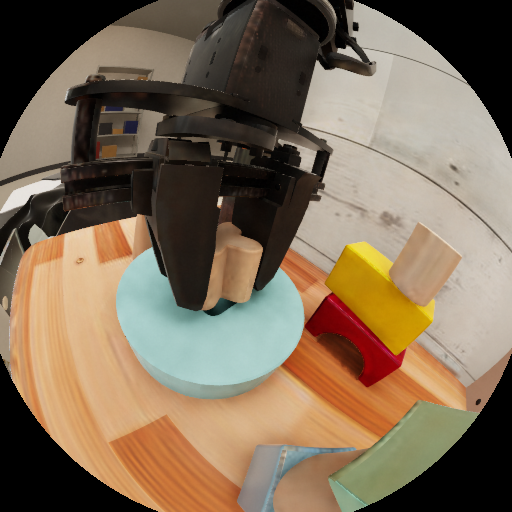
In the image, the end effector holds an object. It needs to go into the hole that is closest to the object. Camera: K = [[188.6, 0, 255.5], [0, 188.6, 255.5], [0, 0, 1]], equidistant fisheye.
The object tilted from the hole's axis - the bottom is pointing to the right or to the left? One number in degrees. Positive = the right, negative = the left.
3
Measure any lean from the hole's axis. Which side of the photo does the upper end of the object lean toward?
The left.
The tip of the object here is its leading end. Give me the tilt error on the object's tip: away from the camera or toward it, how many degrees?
Toward the camera, 4°
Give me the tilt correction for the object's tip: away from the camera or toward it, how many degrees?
Away from the camera, 4°
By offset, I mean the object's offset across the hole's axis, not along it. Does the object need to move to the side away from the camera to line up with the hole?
Yes
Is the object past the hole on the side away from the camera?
No
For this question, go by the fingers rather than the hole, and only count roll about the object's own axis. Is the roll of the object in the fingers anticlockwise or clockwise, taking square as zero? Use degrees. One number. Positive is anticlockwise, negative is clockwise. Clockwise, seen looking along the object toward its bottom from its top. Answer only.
-10
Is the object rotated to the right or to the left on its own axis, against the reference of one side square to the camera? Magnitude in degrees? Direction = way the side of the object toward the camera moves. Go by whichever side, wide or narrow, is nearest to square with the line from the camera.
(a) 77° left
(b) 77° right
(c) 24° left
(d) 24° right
d
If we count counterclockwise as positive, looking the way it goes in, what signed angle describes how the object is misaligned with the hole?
-23°
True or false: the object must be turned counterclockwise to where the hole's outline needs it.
True
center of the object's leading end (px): (214, 285)
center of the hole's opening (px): (213, 286)
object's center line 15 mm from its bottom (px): (218, 257)
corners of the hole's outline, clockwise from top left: (174, 280), (215, 262), (252, 292), (212, 319)
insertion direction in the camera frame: [-0.26, 0.80, 0.54]
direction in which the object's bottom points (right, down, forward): [-0.21, 0.85, 0.49]
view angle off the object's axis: 50°
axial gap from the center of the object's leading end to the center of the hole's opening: 0.0036 m
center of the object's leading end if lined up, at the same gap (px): (214, 281)
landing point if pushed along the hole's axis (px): (213, 291)
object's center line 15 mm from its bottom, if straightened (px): (219, 259)
